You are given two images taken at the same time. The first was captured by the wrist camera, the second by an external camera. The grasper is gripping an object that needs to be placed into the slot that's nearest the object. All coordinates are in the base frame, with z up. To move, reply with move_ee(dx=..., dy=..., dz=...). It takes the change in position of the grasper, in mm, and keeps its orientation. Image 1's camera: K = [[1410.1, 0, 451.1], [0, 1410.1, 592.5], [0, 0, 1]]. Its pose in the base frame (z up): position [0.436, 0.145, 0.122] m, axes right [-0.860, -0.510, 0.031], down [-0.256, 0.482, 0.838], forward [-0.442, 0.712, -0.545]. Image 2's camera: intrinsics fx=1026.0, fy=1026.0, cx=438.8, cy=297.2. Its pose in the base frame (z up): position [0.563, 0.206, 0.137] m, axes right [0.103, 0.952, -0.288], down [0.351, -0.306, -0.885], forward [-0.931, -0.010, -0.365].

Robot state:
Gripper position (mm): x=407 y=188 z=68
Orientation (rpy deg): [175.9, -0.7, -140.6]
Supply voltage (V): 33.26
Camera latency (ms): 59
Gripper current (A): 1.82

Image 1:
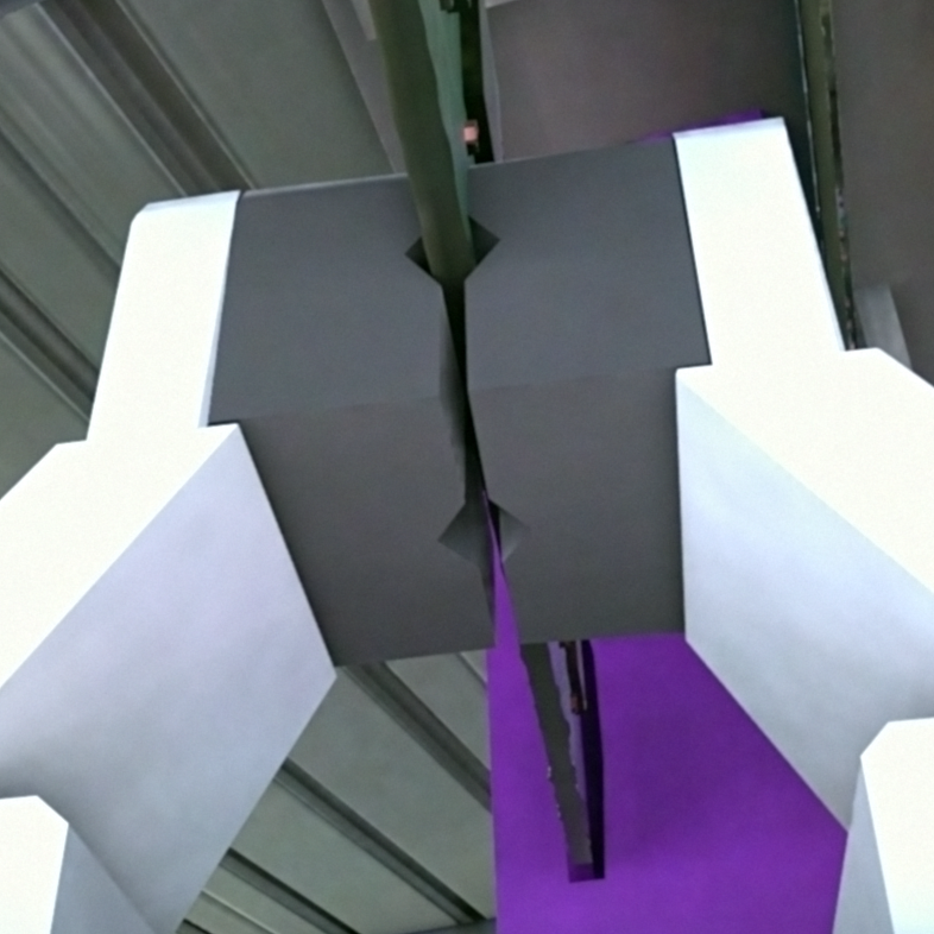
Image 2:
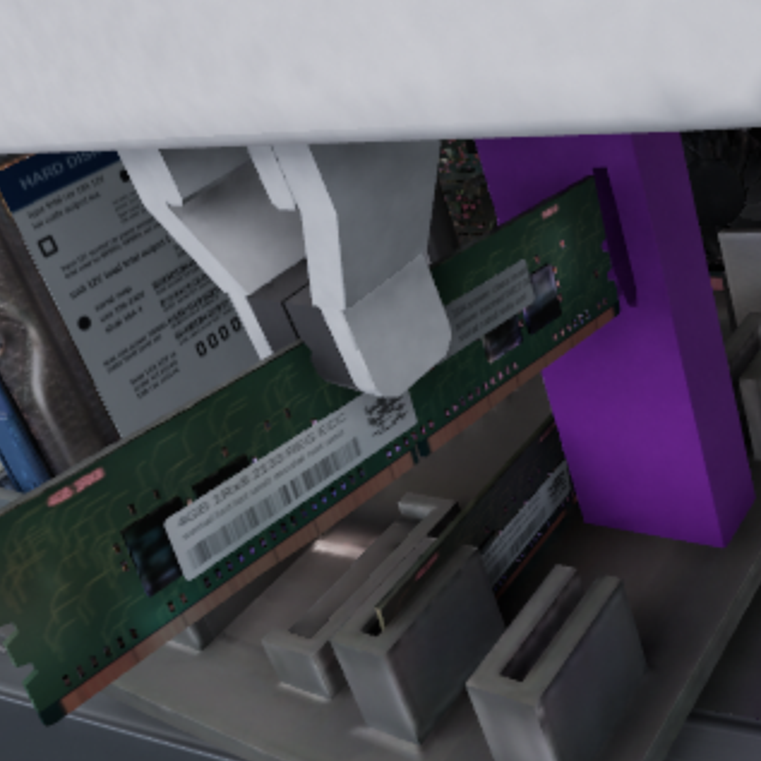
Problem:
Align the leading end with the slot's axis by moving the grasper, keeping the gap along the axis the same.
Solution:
move_ee(dx=0, dy=0, dz=0)
